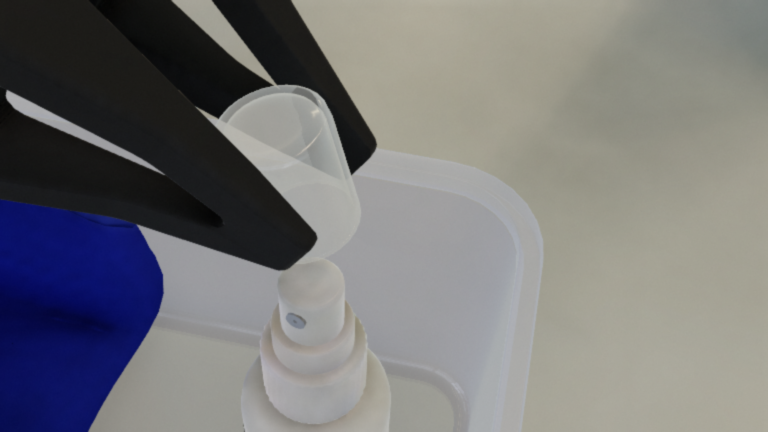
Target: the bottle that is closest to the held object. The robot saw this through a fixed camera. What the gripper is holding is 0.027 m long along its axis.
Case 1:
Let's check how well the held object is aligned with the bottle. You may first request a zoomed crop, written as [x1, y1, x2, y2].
[170, 90, 490, 410]
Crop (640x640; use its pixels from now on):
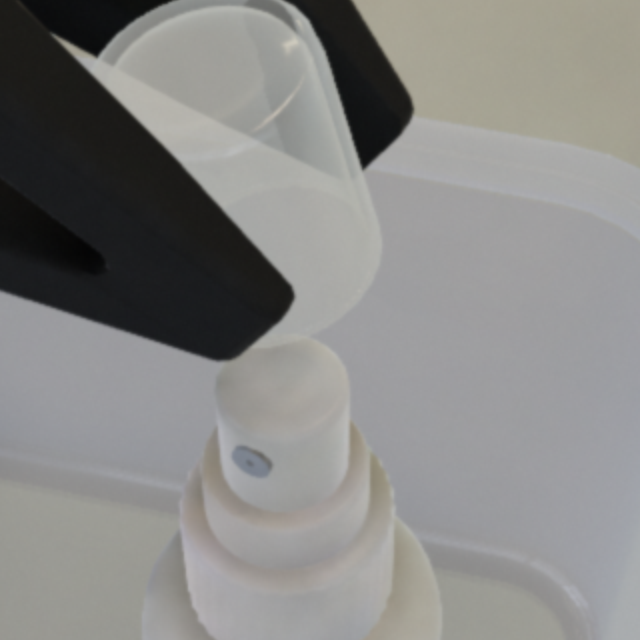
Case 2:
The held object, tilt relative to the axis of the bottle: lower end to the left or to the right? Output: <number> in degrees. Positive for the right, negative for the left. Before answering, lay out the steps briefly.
Lower end at (275, 263)
20 mm back along its center line: (220, 120)
If it were straight, that would be at (268, 120)
The difference has a component of 48.2 px to the left
At about 11.24 px/mm, that's 48.2 / 11.24 = 4.3 mm
Its top leans asin(4.3 / 20) = 12° that way, so its lower end points to the right
So: 12
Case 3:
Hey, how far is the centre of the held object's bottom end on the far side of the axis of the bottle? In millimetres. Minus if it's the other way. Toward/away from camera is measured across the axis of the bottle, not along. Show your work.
Lower end at (275, 263), bottle at (281, 382)
Gap along the axis ≈ 12.4 mm
Pushed straight on, it lands at (278, 340)
Its miss has a component of 41.4 px further from the camera
Scale that way ≈ 7.88 px/mm
Offset = 41.4 / 7.88 = 5.3 mm
So: 5.3
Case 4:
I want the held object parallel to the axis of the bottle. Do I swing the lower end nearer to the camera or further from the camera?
further
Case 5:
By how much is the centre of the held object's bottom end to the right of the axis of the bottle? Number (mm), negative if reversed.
-0.1
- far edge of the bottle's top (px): (279, 328)
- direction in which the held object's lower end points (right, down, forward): [0.18, 0.64, 0.74]
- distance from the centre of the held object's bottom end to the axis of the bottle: 5.3 mm
